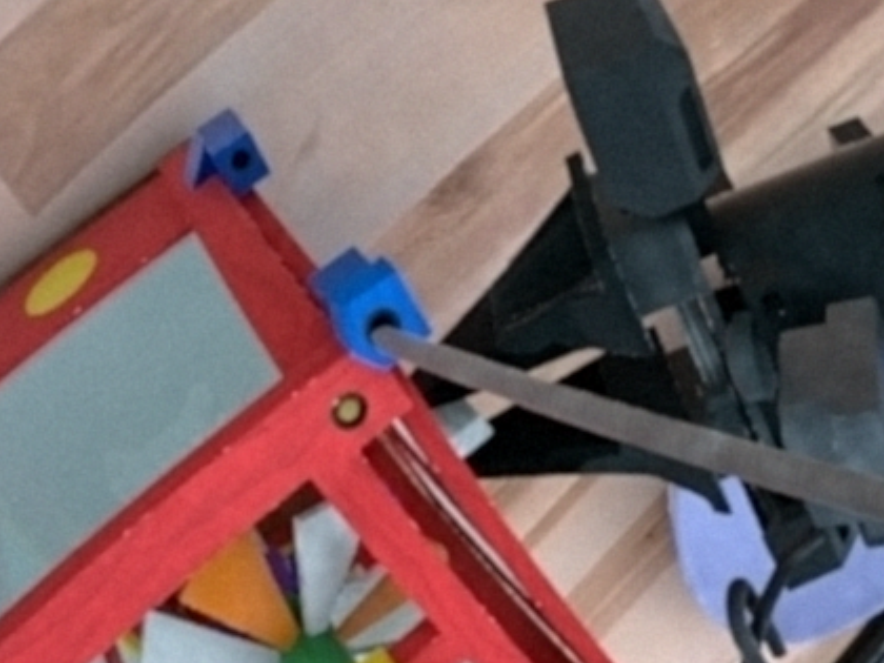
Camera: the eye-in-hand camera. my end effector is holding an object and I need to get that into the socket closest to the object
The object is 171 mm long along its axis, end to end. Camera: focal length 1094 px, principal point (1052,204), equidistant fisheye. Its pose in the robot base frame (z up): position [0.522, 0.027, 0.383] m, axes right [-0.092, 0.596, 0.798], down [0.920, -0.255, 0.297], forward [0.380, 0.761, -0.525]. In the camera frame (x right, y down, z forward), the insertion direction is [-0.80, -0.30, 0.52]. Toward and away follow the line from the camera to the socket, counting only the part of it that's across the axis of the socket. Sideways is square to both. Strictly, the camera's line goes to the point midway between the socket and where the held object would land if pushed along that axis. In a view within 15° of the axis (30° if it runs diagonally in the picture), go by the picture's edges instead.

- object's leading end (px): (376,336)
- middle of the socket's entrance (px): (382,327)
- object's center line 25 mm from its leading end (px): (445,361)
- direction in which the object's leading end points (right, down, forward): [-0.88, -0.07, 0.47]
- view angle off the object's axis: 28°
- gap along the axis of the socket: 4.8 mm
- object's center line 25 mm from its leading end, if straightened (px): (432,397)
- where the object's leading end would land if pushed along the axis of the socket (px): (367,325)
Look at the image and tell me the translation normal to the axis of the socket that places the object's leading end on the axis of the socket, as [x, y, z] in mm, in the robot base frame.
[1.3, 2.8, 0.0]
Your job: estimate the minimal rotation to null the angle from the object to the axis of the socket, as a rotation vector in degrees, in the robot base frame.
[9, 11, 0]
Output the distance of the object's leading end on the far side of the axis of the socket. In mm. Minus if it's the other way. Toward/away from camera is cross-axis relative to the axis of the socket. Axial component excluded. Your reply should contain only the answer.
-2.5
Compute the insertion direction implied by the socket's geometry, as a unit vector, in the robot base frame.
[0.00, 0.00, -1.00]
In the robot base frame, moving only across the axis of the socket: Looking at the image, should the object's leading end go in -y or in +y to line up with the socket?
+y
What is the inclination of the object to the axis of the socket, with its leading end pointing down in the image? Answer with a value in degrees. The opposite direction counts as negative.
+13
